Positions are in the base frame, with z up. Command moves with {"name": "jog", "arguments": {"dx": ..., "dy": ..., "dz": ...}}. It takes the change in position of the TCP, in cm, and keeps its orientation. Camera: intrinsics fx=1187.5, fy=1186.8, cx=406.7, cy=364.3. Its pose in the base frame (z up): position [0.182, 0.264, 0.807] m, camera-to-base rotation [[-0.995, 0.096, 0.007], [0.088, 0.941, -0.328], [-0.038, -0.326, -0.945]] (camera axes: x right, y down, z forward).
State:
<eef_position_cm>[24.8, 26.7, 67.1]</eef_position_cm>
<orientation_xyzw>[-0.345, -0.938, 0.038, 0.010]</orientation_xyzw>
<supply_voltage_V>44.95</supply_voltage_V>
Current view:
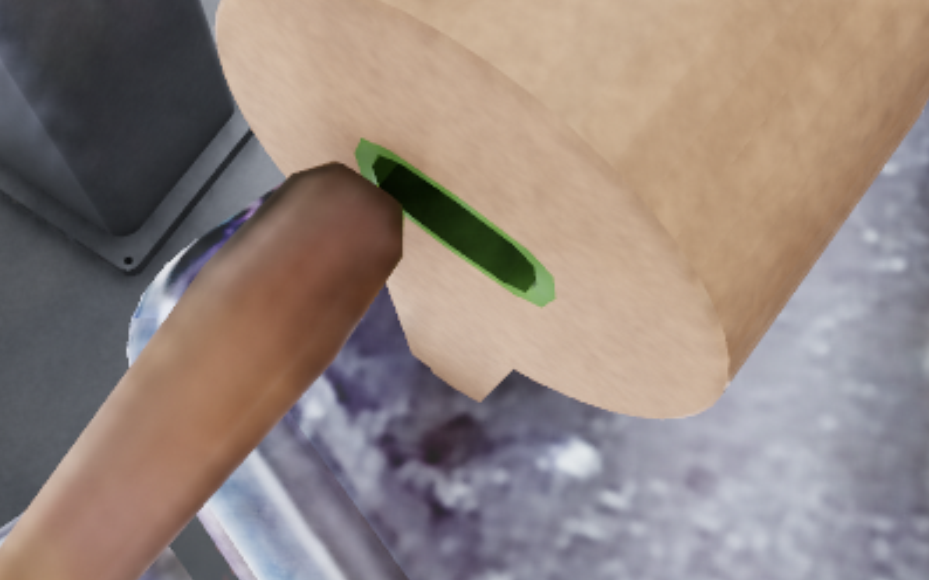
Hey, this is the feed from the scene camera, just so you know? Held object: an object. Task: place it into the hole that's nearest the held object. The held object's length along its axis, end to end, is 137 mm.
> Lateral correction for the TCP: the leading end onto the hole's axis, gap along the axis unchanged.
{"name": "jog", "arguments": {"dx": -0.8, "dy": 0.7, "dz": -0.2}}
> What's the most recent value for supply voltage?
44.95 V
